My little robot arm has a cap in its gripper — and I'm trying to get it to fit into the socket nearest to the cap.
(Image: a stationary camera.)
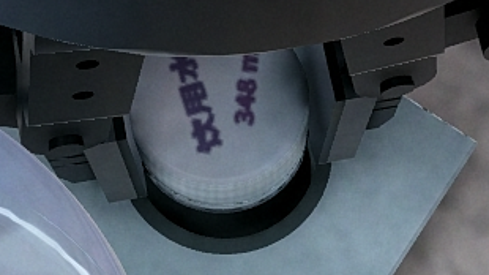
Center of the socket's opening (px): [225, 149]
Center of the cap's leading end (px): [221, 127]
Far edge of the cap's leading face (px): [225, 43]
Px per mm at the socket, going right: 5.5
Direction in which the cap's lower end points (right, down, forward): [-0.08, 0.23, 0.97]
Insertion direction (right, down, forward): [-0.09, 0.32, 0.94]
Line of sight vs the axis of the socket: 19°
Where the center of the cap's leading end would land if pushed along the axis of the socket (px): [221, 134]
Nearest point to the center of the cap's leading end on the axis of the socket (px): [225, 142]
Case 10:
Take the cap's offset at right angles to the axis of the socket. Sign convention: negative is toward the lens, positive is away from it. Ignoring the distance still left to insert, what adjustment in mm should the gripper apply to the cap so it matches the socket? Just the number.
-2.9
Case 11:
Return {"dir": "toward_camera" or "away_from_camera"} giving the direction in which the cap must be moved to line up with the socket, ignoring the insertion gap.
{"dir": "toward_camera"}
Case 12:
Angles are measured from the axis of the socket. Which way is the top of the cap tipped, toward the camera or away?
toward
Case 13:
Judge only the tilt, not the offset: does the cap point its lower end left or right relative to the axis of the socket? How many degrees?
0°
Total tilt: 6°
